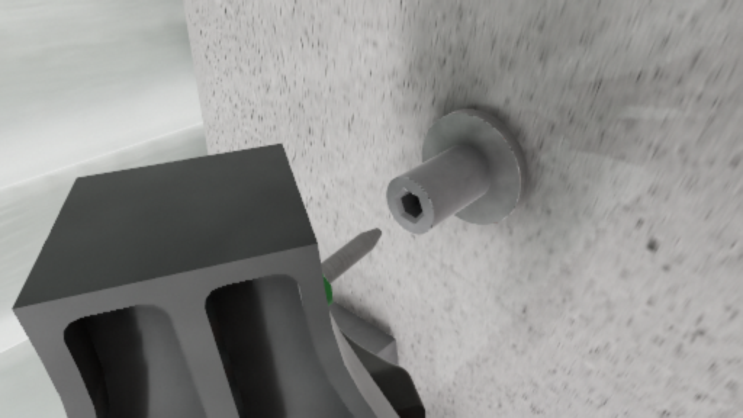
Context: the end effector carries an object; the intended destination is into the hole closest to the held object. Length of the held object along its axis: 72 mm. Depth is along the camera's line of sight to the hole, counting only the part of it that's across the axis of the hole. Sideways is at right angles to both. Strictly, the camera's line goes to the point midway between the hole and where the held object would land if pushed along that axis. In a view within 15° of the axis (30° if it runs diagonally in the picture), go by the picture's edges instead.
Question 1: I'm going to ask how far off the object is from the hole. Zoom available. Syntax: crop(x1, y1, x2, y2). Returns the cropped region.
crop(300, 150, 460, 310)
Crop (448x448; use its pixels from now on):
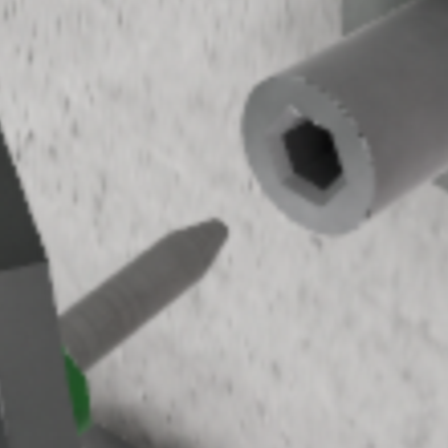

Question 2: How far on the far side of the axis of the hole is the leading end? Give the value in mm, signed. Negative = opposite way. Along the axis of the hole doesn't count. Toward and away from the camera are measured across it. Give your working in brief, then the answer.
Leading end at (220, 228), hole at (304, 157)
Gap along the axis ≈ 10.8 mm
Pushed straight in, it lands at (279, 192)
Its miss has a component of 39.9 px to the far side
Scale that way ≈ 4.99 px/mm
Offset = 39.9 / 4.99 = 8.0 mm
Final answer: +8.0

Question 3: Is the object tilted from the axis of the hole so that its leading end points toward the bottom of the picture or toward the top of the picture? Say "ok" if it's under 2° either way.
up

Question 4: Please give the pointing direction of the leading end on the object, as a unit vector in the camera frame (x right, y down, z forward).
[0.63, -0.46, 0.62]
